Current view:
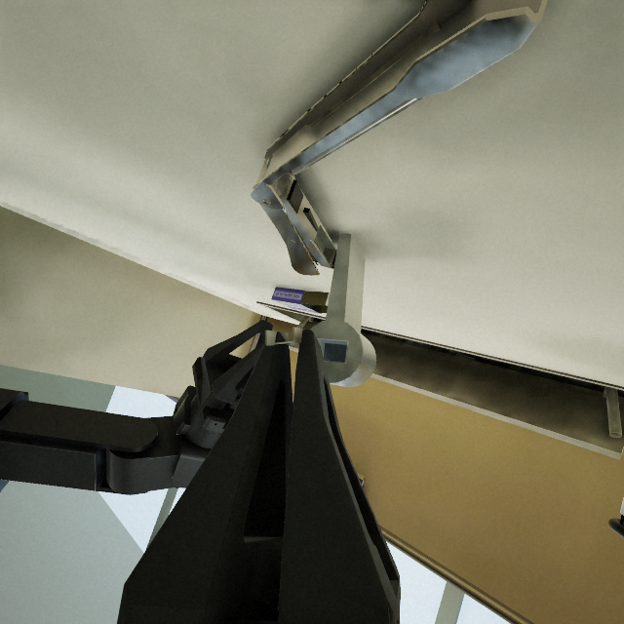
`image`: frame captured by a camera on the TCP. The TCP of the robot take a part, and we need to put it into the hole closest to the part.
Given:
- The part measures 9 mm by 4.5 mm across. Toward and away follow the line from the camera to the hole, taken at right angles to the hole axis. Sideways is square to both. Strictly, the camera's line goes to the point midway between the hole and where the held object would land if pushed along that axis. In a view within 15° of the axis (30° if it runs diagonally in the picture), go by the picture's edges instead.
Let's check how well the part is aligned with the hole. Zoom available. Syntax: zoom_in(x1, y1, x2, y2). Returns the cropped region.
zoom_in(240, 260, 360, 380)
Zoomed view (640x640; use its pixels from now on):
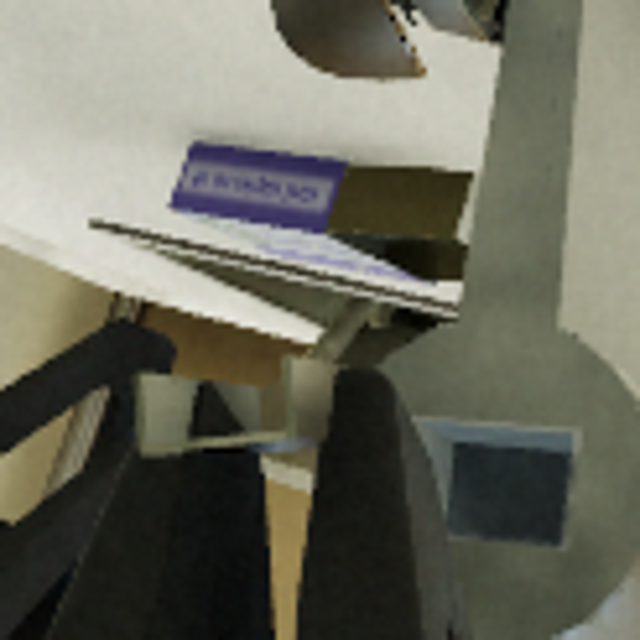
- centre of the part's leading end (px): (318, 413)
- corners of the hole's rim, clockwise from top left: (414, 420), (574, 434), (561, 547), (400, 530)
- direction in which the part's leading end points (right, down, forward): [0.20, 0.08, 0.98]
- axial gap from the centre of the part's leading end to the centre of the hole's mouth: 36 mm
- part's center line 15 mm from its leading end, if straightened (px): (233, 373)
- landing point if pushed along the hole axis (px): (466, 482)
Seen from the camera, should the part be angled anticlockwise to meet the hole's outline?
No
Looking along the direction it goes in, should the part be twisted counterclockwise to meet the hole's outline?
No.
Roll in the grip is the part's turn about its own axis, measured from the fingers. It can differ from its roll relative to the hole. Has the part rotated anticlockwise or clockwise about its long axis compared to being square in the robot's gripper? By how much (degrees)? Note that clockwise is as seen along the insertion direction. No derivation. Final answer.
1° anticlockwise
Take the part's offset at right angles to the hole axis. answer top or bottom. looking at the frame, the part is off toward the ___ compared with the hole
bottom
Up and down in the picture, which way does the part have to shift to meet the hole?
Up
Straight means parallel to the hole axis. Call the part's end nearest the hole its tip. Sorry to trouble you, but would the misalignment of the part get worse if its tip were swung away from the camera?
Yes
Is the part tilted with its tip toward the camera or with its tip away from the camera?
It's tilted 10° with its tip away from the camera.
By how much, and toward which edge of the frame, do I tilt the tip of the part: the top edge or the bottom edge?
5° toward the bottom edge
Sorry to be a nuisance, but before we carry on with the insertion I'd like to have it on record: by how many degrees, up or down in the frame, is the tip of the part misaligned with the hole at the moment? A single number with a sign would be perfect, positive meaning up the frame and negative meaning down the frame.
+5°
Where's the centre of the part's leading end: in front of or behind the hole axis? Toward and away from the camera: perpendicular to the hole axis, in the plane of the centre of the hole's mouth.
behind
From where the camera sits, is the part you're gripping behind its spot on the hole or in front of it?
Behind
